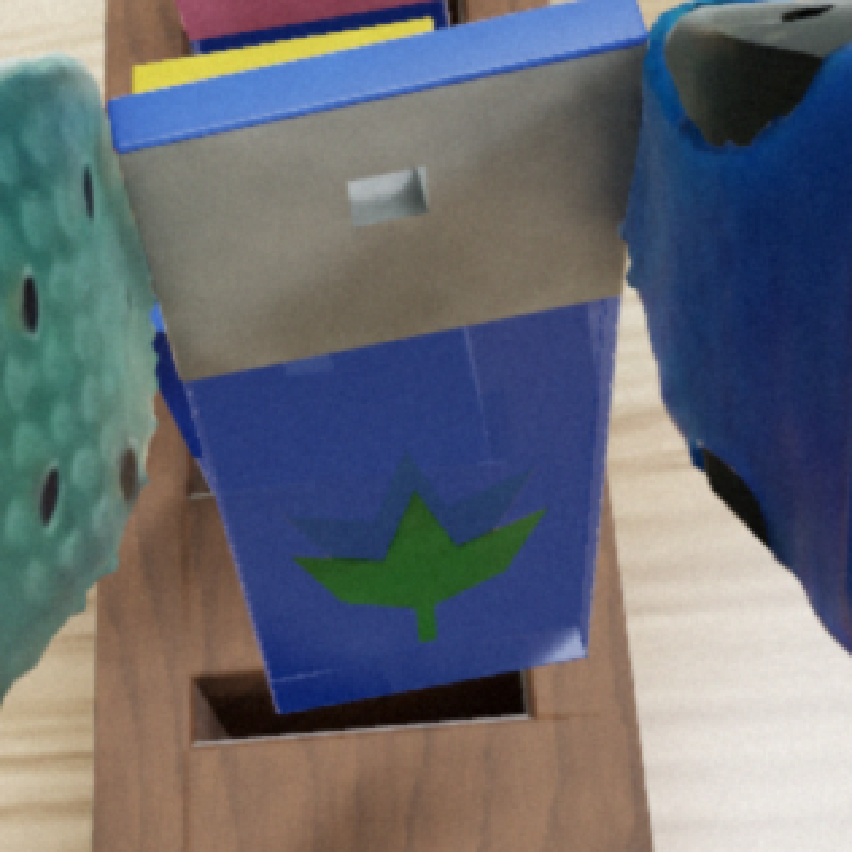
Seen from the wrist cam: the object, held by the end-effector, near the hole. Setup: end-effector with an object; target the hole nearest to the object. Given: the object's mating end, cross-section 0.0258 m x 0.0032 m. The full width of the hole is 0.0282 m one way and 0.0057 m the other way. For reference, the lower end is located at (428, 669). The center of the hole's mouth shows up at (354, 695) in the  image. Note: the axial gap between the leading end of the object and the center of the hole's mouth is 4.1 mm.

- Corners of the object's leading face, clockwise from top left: (271, 681), (579, 623), (589, 658), (277, 716)
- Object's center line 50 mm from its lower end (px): (398, 350)
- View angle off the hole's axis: 22.4 degrees
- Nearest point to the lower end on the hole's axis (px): (346, 677)
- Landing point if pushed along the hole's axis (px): (434, 687)
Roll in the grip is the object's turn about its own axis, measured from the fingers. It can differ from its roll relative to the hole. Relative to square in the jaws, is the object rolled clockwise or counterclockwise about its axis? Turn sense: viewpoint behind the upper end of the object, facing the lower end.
Counterclockwise
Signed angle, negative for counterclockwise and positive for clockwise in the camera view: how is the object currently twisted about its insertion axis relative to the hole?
-7.9°
